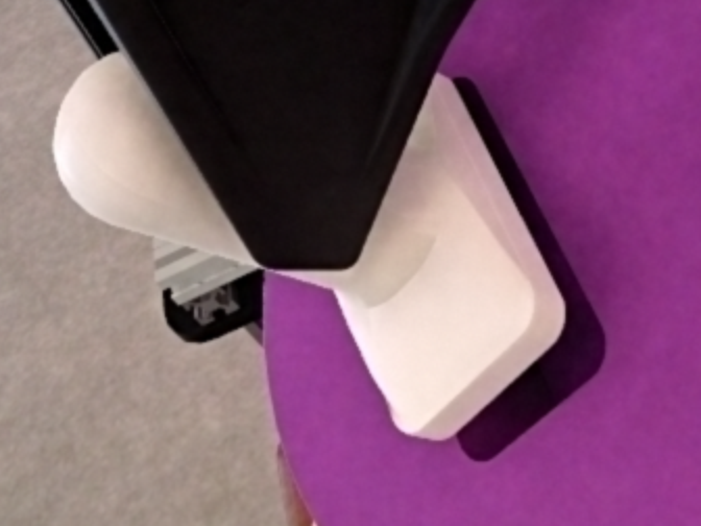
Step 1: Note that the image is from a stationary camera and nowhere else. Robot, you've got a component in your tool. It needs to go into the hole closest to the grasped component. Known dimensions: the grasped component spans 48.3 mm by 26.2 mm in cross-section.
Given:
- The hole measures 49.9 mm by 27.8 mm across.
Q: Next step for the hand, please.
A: Tilt the component's back end 7° toward the bottom of the picture and 2° toward the viewer, pivoting on its leading end. Roll it 4° clockwise, as seen from its back end. Move the component 1 mm toward the bottom of the picture. Then guide it straight in.

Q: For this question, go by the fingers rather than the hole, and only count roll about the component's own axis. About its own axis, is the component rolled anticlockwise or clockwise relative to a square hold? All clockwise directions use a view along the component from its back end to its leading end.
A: clockwise

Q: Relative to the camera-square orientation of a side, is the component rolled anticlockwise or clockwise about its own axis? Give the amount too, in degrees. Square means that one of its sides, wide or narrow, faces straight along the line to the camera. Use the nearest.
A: clockwise, 35°

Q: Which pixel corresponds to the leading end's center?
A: (442, 245)

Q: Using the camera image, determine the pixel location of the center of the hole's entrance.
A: (467, 258)

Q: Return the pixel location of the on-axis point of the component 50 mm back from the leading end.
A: (103, 122)

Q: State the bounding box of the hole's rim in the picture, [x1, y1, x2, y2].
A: [355, 63, 617, 475]

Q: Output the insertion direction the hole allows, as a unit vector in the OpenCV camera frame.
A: [0.72, 0.18, 0.67]

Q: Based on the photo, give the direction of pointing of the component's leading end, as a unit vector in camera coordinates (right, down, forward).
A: [0.72, 0.31, 0.62]

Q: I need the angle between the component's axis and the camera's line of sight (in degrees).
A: 49°

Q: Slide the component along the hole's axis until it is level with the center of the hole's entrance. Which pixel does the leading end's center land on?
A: (470, 250)

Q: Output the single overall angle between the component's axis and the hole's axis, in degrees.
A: 8°
